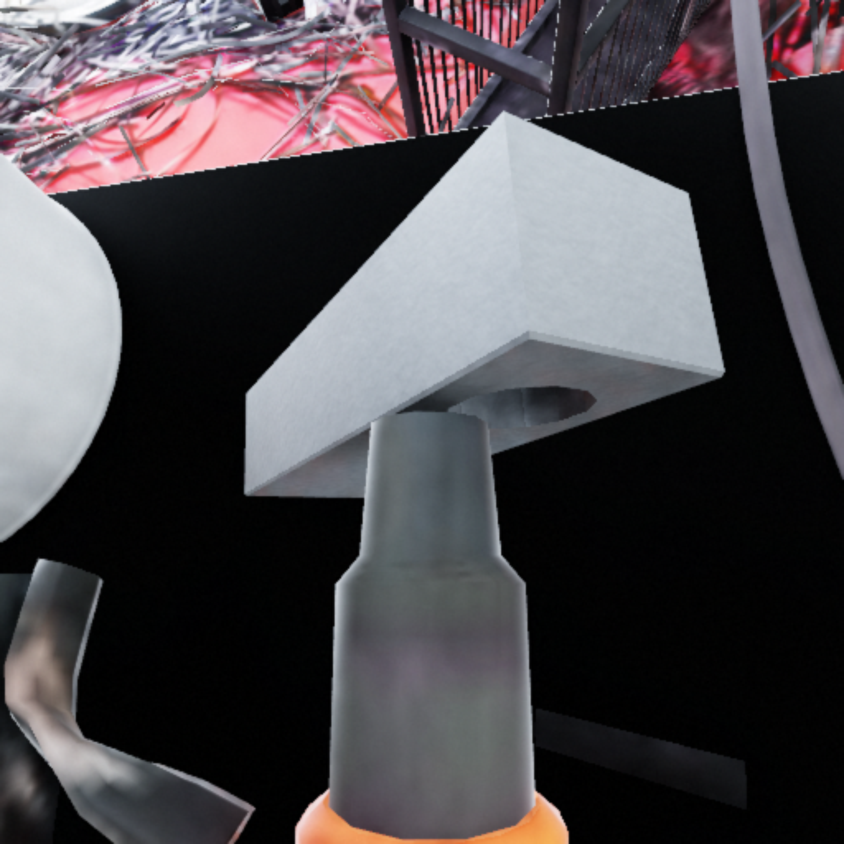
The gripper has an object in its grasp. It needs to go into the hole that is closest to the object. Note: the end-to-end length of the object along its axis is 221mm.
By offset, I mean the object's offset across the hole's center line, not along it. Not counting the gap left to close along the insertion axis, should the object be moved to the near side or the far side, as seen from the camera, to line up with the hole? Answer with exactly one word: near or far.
far
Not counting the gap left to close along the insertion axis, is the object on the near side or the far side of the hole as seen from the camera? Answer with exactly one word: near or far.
near
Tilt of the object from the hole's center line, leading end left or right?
Right
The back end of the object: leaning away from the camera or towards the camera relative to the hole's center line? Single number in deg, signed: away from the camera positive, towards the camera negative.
0
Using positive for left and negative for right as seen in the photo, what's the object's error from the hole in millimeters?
+11.1 mm
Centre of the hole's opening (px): (519, 410)
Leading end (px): (429, 426)
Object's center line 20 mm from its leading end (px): (430, 602)
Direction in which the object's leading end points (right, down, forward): [0.00, -0.97, 0.25]
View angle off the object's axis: 76°
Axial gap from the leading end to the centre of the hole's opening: 2.4 mm
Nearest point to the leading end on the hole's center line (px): (521, 428)
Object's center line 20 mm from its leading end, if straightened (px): (440, 602)
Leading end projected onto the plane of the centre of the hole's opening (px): (428, 407)
